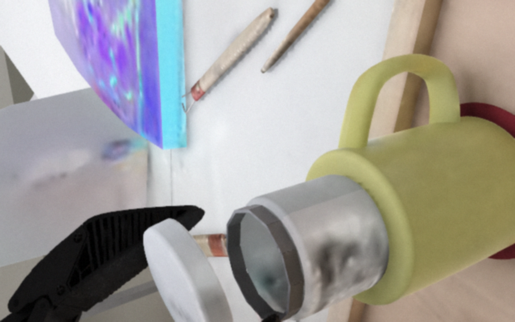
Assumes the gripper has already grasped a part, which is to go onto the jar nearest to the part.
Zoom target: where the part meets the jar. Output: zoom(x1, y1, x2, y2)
zoom(150, 82, 390, 322)
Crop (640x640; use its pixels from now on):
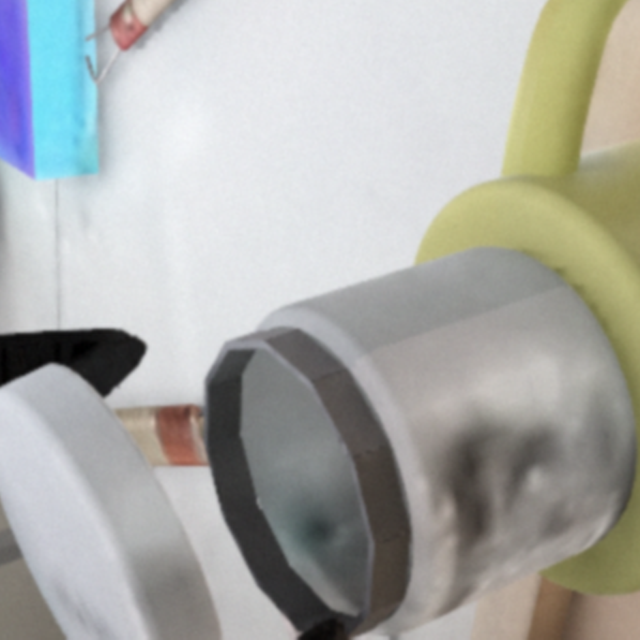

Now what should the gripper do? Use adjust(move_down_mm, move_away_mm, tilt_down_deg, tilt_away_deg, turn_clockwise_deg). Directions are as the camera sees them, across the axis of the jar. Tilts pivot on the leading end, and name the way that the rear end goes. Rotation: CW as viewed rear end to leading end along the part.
adjust(2.7, -4.6, -8, -5, 0)
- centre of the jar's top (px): [281, 490]
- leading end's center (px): [125, 531]
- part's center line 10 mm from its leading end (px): [71, 561]
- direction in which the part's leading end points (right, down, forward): [0.82, -0.38, 0.44]
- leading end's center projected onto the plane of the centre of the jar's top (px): [264, 479]
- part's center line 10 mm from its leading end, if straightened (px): [69, 552]
